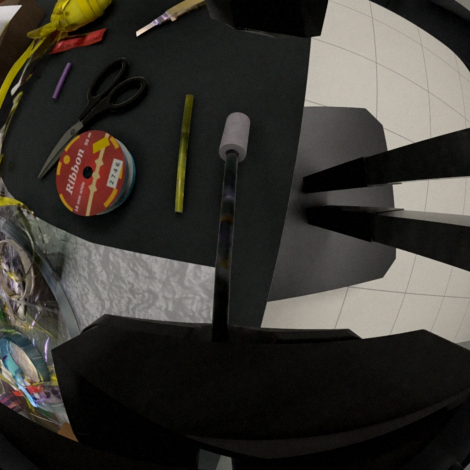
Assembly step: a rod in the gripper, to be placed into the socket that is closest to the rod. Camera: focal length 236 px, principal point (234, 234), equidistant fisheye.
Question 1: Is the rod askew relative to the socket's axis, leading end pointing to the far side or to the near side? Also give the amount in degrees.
3.1° to the near side
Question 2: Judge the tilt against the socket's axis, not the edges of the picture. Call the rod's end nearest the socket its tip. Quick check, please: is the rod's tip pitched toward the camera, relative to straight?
Yes
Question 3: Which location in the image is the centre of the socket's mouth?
(232, 153)
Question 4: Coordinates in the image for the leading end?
(231, 155)
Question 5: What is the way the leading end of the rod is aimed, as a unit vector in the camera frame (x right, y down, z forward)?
[0.05, -0.91, 0.40]
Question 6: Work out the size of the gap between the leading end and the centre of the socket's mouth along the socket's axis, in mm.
2
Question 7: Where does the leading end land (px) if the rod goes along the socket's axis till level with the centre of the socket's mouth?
(232, 154)
